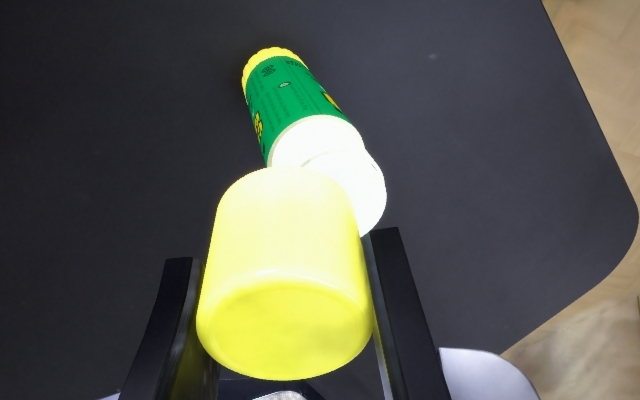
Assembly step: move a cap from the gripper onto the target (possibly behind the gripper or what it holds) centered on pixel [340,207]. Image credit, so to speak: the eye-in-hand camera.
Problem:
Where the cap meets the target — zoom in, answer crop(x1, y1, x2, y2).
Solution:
crop(90, 60, 430, 400)
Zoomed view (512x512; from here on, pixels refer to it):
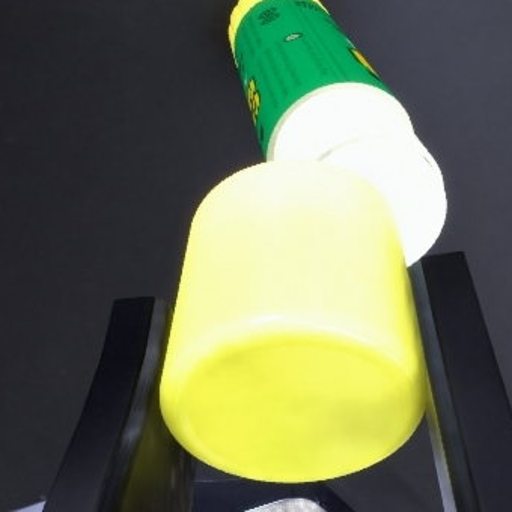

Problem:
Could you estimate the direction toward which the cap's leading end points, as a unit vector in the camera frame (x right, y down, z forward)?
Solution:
[-0.06, -0.61, 0.79]

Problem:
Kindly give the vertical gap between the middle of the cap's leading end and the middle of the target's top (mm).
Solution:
8.0 mm

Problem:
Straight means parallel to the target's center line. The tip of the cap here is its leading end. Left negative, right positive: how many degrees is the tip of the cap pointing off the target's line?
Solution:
12°

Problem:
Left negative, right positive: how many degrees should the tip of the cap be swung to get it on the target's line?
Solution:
-12°

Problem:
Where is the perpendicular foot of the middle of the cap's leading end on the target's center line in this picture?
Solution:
[391, 249]

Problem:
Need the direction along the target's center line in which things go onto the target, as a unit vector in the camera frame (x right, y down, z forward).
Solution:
[-0.23, -0.51, 0.83]

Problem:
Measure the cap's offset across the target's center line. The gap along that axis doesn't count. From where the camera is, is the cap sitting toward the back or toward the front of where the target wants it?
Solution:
front

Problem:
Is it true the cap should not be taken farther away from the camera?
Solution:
No

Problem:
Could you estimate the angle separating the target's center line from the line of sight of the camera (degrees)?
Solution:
36 degrees

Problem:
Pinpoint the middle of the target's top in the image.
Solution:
[376, 221]

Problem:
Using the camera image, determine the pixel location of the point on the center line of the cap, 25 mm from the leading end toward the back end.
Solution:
[295, 385]

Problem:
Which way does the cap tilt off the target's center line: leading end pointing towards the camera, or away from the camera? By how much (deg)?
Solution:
towards, 3 degrees

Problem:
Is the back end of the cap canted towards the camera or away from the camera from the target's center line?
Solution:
away

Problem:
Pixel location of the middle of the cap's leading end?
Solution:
[296, 246]

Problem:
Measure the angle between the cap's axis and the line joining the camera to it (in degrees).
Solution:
41 degrees
